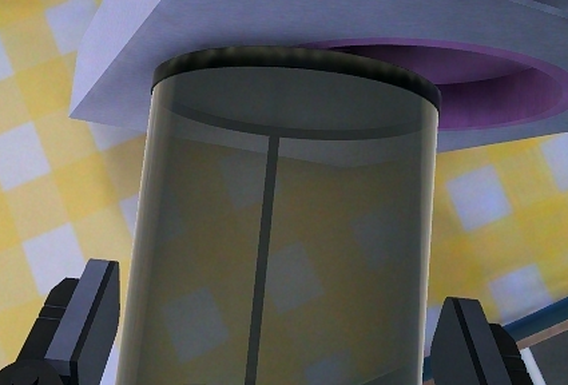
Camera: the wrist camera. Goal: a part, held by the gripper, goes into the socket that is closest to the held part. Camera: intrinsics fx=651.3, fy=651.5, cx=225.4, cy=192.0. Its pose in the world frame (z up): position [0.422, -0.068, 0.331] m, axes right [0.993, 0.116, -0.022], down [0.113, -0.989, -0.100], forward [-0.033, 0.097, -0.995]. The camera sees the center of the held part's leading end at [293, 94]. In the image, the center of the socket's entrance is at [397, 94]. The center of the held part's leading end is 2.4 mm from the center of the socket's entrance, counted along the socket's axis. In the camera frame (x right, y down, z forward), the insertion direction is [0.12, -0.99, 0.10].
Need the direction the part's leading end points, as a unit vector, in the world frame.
[-0.01, 1.00, -0.01]
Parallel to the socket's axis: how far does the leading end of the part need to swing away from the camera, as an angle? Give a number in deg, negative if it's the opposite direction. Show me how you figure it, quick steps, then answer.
If it were straight, the part would be seen about 75° from end-on
It's seen about 75° from end-on
Its tail end leans 75 - 75 = 0°
So: 0
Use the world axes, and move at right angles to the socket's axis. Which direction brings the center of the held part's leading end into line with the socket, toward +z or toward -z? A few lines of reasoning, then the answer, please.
Move to the right ≈ 29.7 mm, along [0.99, 0.00, 0.13]
Move further from the camera ≈ 1.7 mm, along [0.13, 0.00, -0.99]
z: 29.7 × 0.13 + 1.7 × -0.99 = 2.2 mm
So: +z
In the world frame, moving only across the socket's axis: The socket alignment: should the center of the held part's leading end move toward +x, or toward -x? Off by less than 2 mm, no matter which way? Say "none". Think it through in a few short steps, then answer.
Move to the right ≈ 29.7 mm, along [0.99, 0.00, 0.13]
Move further from the camera ≈ 1.7 mm, along [0.13, 0.00, -0.99]
x: 29.7 × 0.99 + 1.7 × 0.13 = 29.6 mm
So: +x
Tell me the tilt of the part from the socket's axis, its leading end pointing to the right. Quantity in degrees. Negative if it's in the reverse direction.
-1
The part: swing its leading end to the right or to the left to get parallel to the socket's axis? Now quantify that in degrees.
Right, 1°
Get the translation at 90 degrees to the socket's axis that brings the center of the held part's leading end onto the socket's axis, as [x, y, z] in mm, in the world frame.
[29.6, 0.0, 2.2]
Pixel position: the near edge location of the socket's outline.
[417, 45]
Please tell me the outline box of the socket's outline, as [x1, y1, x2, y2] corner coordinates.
[252, 45, 563, 128]
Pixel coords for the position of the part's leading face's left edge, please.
[157, 85]
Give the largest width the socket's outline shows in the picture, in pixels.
311 px
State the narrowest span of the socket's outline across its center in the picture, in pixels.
83 px
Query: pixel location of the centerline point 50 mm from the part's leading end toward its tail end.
[277, 265]
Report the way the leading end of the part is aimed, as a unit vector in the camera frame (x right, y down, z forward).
[0.10, -0.99, 0.11]
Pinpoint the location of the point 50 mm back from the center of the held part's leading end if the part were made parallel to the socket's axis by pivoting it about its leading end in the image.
[274, 265]
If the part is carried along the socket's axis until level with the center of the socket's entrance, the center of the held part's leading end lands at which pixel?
[294, 85]
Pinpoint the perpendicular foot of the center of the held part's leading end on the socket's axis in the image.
[397, 103]
